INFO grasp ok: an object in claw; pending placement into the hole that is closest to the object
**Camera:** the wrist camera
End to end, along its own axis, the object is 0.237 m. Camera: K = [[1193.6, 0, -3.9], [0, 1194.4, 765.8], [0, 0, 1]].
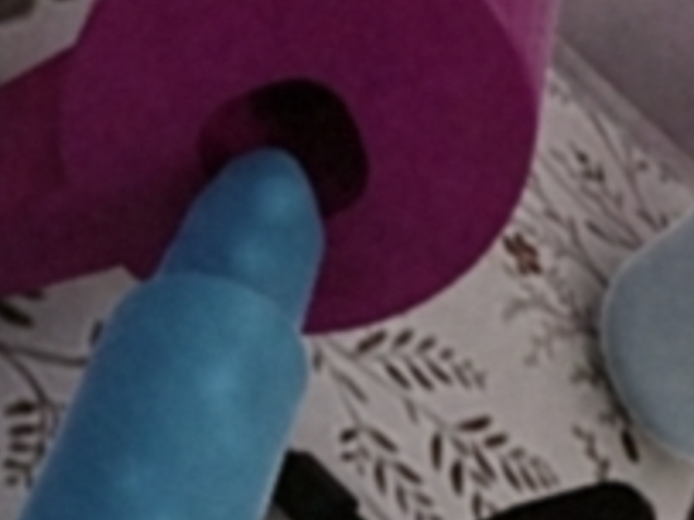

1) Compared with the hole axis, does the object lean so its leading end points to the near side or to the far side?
near side
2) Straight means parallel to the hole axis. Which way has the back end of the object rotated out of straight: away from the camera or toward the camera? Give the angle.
Away from the camera, 1.6°
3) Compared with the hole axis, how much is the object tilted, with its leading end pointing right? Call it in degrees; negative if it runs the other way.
4.4
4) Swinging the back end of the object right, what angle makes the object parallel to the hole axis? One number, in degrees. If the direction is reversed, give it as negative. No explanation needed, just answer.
4.4
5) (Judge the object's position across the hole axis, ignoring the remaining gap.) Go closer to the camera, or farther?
Closer.
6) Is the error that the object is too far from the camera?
Yes
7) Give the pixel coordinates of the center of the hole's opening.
(282, 160)
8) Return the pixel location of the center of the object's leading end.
(271, 193)
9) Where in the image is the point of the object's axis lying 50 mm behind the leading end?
(177, 426)
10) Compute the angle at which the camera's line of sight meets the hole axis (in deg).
38.3°
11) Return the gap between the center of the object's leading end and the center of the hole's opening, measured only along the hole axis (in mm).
4.5 mm
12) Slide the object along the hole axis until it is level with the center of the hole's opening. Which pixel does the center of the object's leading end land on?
(276, 174)
